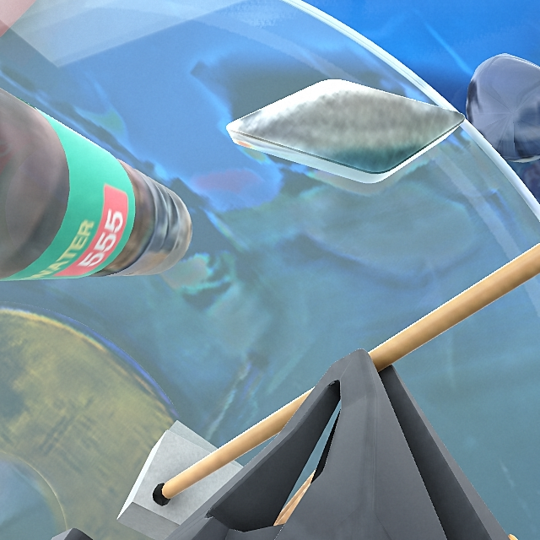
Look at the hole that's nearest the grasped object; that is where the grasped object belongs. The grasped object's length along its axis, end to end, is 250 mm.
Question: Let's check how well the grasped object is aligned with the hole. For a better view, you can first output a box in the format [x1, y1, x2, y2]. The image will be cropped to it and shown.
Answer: [120, 440, 220, 540]
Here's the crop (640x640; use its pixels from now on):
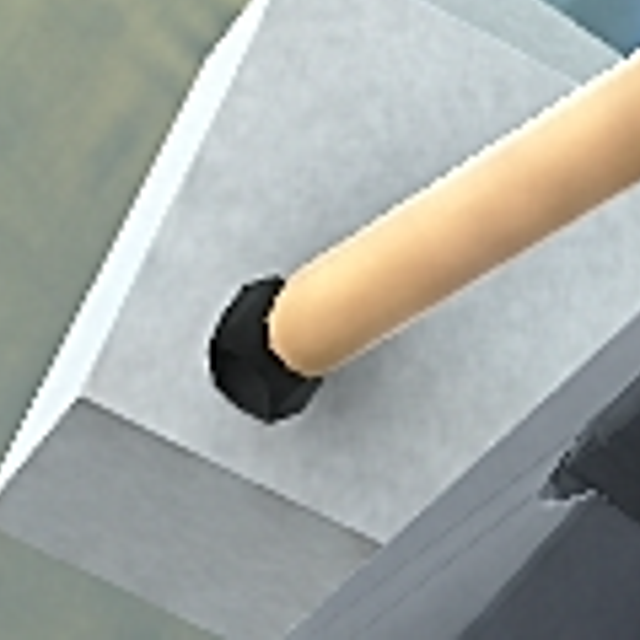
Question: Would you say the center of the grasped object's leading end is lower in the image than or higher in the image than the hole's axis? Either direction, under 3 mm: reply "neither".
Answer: neither
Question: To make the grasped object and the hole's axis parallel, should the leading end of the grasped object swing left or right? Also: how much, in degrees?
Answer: right, 9.6°
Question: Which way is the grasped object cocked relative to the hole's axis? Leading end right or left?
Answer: left
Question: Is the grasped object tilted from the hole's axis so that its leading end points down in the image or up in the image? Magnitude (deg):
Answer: up, 1.5°
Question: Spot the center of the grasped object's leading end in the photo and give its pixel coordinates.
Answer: (306, 325)
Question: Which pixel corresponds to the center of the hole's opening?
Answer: (272, 348)
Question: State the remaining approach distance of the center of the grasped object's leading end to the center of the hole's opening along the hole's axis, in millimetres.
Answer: 3 mm
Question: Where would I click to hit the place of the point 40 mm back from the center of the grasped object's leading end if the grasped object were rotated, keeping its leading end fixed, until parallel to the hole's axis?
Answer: (514, 102)
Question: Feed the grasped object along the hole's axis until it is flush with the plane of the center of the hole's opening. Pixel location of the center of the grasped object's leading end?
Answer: (295, 338)
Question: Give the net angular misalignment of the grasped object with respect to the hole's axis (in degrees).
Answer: 9.7°
